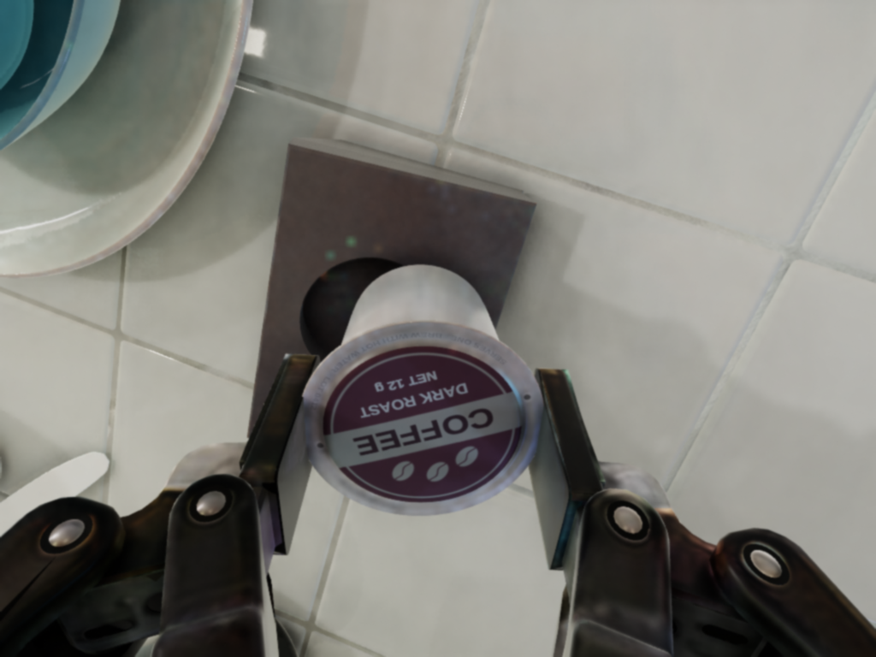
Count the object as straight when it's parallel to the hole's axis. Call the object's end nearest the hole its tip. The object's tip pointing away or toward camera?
toward
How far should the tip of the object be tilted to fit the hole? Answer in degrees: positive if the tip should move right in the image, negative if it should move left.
-7°
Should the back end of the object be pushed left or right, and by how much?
Right, 7°
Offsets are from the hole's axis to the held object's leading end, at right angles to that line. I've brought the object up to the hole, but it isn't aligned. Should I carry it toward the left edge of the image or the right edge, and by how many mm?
The left edge, 14 mm
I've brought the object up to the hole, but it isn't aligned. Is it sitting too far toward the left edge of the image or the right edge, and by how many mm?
The right edge, 14 mm
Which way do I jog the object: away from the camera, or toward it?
away
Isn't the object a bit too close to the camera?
Yes
